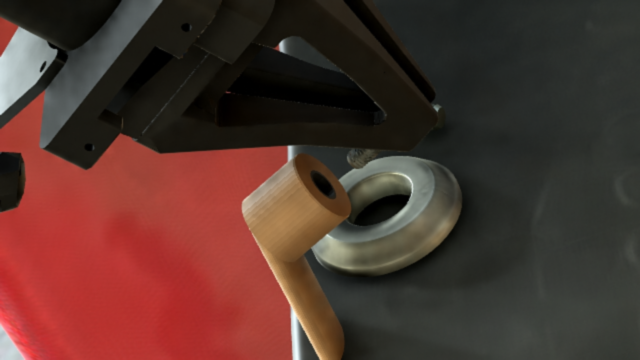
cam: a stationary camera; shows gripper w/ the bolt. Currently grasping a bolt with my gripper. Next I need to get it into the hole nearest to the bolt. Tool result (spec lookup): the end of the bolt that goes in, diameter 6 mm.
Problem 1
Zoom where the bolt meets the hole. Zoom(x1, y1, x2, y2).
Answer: zoom(280, 120, 380, 220)
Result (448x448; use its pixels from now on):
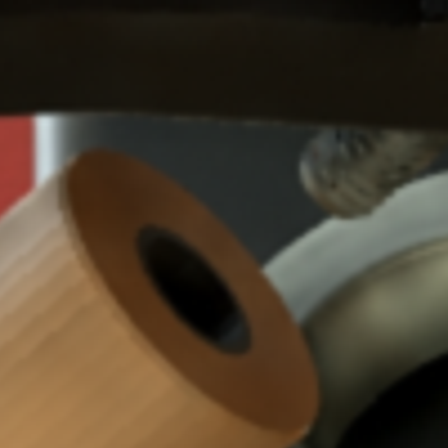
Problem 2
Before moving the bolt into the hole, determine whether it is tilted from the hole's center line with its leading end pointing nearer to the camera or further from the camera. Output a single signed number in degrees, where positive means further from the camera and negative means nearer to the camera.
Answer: +4.9
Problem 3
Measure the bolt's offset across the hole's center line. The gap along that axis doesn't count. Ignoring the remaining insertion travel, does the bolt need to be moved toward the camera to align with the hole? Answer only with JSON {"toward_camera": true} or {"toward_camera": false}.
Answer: {"toward_camera": true}
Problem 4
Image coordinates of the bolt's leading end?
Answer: [327, 189]
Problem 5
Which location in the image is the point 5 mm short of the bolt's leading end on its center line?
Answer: [381, 142]
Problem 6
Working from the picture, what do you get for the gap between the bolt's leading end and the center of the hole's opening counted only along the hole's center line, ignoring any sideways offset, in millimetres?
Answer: 8.3 mm
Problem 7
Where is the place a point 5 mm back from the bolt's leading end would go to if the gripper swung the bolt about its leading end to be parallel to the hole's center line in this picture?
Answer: [384, 141]
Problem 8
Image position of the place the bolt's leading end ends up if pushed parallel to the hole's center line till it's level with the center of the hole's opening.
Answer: [235, 268]
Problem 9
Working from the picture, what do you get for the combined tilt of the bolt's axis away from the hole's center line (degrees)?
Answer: 5.0 degrees
